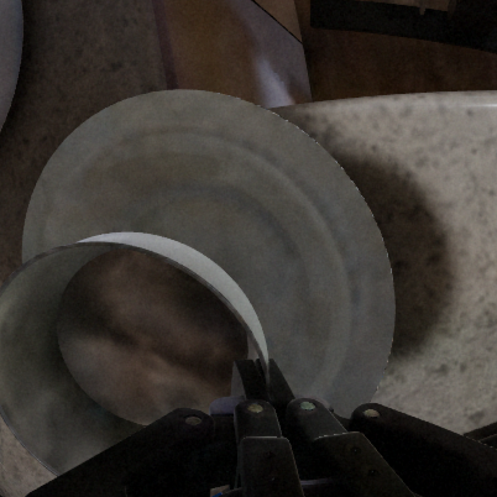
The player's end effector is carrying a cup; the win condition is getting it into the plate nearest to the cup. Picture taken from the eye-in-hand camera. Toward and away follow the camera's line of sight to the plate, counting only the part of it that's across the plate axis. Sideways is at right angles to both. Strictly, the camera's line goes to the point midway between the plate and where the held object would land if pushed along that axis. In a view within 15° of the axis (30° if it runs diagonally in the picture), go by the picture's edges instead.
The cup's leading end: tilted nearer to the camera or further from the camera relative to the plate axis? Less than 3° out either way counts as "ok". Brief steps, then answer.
Leading end at [147, 344]
30 mm back along its center line: [124, 379]
If it were straight, that would be at [108, 376]
The difference has a component of 9.3 px nearer to the camera
At about 1.85 px/mm, that's 9.3 / 1.85 = 5.0 mm
Its rear end leans asin(5.0 / 30) = 10° that way, so its leading end points further from the camera
Answer: further
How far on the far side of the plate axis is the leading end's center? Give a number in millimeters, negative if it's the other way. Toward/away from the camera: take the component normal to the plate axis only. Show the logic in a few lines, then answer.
Leading end at [147, 344], plate at [176, 308]
Gap along the axis ≈ 60.3 mm
Pushed straight in, it lands at [203, 297]
Its miss has a component of 27.4 px nearer to the camera
Scale that way ≈ 1.54 px/mm
Offset = 27.4 / 1.54 = 17.8 mm
Answer: -17.8
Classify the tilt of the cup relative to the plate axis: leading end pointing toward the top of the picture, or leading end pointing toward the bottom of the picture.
up
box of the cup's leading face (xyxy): [53, 241, 253, 429]
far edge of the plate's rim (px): [81, 385]
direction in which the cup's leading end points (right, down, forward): [0.24, -0.37, 0.90]
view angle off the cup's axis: 32°
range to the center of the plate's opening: 25.5 cm
